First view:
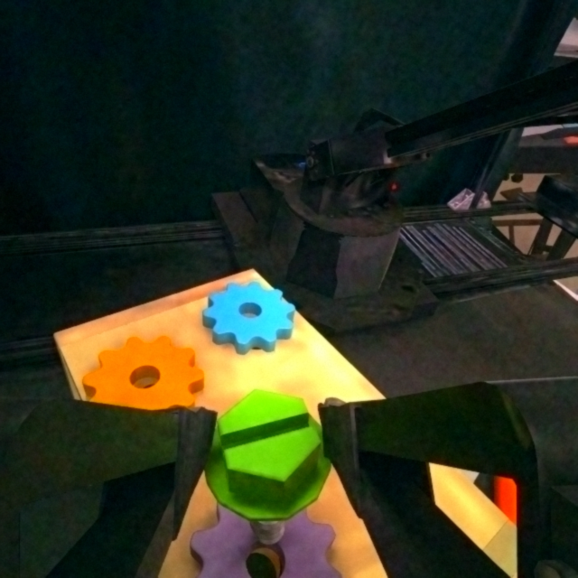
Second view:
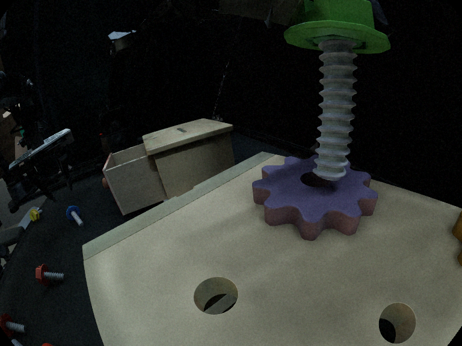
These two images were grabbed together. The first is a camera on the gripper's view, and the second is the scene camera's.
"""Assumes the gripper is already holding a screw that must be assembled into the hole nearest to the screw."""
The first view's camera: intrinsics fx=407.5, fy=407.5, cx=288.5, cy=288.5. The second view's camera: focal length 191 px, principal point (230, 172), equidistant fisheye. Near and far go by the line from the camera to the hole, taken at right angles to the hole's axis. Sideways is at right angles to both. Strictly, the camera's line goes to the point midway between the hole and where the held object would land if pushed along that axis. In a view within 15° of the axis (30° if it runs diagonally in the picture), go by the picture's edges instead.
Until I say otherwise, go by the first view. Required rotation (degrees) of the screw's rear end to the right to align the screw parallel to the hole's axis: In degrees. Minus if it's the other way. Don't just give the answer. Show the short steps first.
Leading end at (268, 527)
50 mm back along its center line: (270, 450)
If it were straight, that would be at (286, 452)
The difference has a component of 16.4 px to the left
At about 3.71 px/mm, that's 16.4 / 3.71 = 4.4 mm
Its rear end leans asin(4.4 / 50) = 5° that way, so its leading end points to the right
Answer: 5
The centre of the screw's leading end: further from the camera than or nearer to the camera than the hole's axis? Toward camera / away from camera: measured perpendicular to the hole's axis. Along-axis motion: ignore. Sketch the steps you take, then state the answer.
The first view: leading end at (268, 527), hole at (265, 560)
The second view: leading end at (326, 175), hole at (315, 178)
Let g be the gap along the axis, d the offset away from the first view's camera, and s the offset to the right in the first view
s ≈ -1.7 mm
In the first view it looks 9.5 mm out along the axis: 0.31 g + 0.95 d + 0.02 s = 9.5
In the second view it looks 1.5 mm out along the axis: 0.87 g - 0.46 d - 0.14 s = 1.5
Solving: g = 5.8 mm, d = 8.2 mm
Answer: Further
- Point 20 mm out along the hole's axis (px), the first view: (271, 537)
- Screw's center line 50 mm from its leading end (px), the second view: (334, 33)
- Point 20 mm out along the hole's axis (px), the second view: (317, 132)
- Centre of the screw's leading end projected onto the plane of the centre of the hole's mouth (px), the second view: (325, 188)
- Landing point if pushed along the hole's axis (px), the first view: (267, 533)
